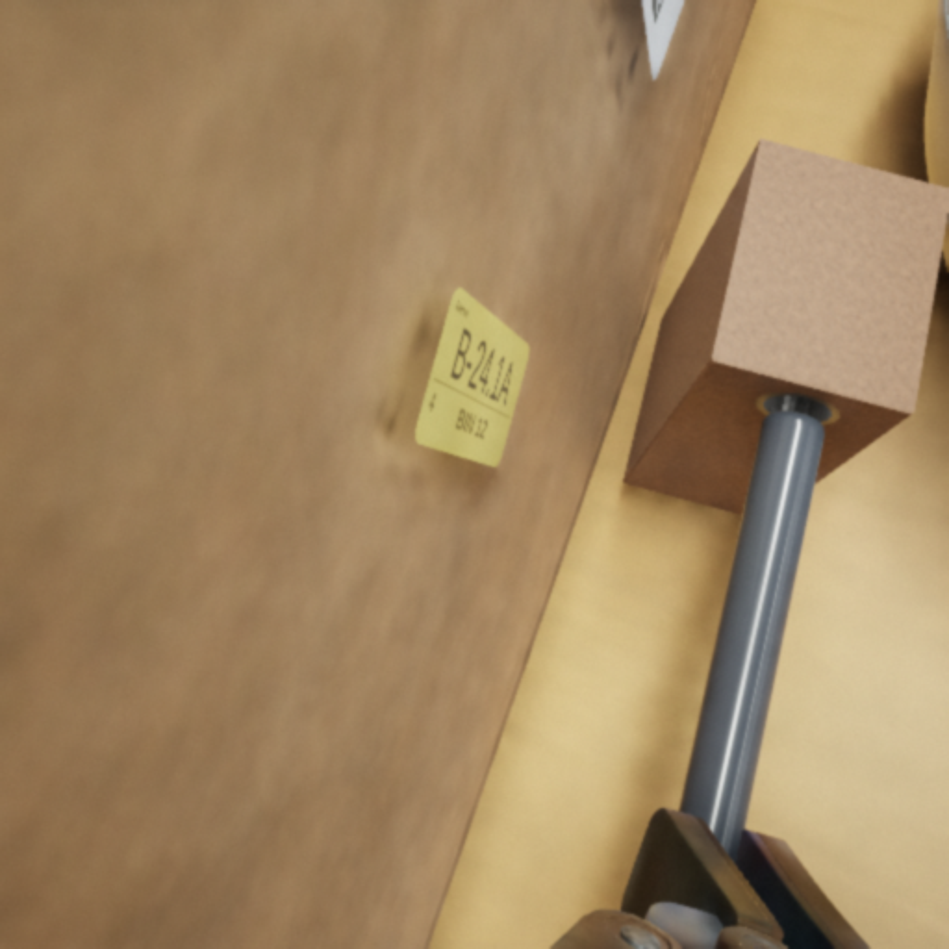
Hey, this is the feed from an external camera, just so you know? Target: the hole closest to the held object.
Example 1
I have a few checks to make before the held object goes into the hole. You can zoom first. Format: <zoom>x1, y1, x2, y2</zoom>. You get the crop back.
<zoom>669, 310, 949, 590</zoom>
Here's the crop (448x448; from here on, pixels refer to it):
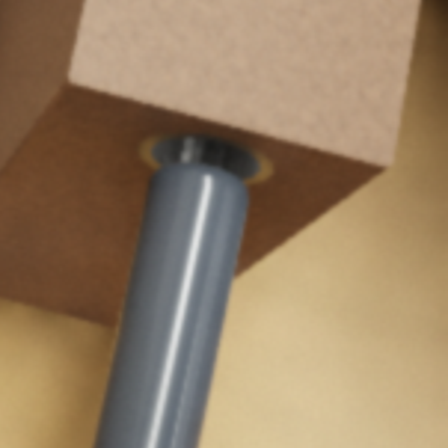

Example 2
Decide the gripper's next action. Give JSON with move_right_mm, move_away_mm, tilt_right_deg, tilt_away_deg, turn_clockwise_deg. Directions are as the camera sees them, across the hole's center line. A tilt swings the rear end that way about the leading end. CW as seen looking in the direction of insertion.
{"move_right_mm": 0.1, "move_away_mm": 0.0, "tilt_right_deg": 0, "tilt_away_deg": -2, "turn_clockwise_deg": 0}

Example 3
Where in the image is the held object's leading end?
[201, 175]

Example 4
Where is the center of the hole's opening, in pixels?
[205, 160]

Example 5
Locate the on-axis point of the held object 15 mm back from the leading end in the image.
[175, 302]

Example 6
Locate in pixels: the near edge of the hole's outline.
[209, 139]

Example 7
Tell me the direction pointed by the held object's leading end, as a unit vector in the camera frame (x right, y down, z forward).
[0.26, -0.94, 0.23]

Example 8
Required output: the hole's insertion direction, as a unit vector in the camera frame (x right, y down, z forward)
[0.26, -0.93, 0.26]

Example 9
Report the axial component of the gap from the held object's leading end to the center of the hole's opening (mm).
1.9 mm

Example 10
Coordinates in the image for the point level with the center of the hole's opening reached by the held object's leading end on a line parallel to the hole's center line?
[204, 160]

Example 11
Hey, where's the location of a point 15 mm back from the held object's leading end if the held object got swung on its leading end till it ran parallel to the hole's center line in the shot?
[176, 301]

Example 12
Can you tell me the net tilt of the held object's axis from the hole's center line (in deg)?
1.9°
